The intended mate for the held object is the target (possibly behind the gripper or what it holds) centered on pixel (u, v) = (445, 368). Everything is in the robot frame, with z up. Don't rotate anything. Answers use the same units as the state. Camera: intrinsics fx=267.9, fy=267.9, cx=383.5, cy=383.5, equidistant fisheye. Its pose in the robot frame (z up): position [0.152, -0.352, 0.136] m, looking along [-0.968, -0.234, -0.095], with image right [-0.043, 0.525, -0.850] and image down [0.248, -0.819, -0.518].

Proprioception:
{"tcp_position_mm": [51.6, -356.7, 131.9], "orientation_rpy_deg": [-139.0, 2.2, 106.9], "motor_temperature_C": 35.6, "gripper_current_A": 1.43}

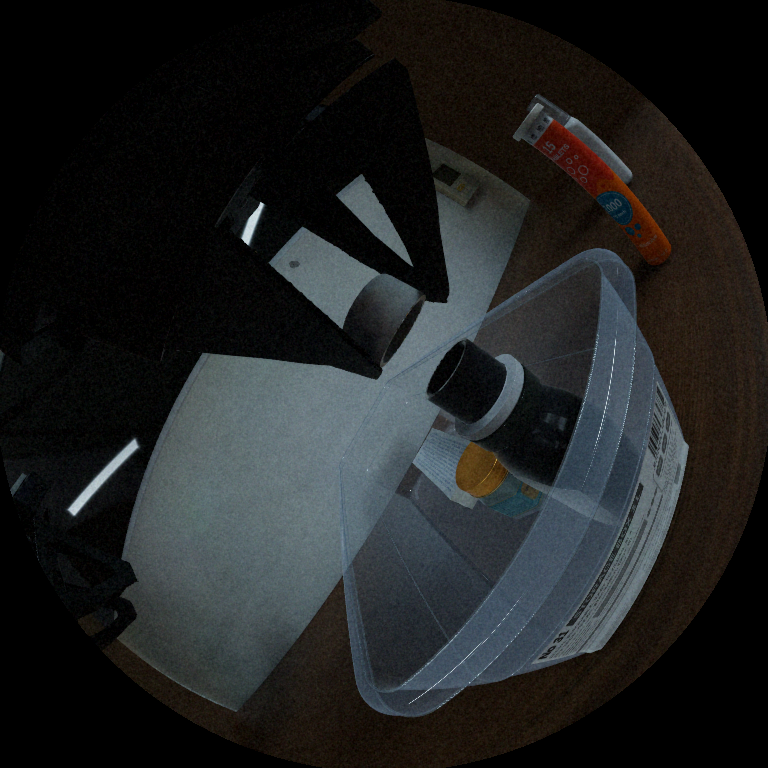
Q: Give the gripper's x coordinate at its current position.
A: 51.6 mm

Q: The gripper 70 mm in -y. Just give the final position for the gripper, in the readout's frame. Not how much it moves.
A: [51.6, -426.7, 131.9]

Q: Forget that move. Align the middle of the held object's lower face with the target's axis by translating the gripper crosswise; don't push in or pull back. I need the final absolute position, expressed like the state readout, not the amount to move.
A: [66.7, -358.6, 131.9]
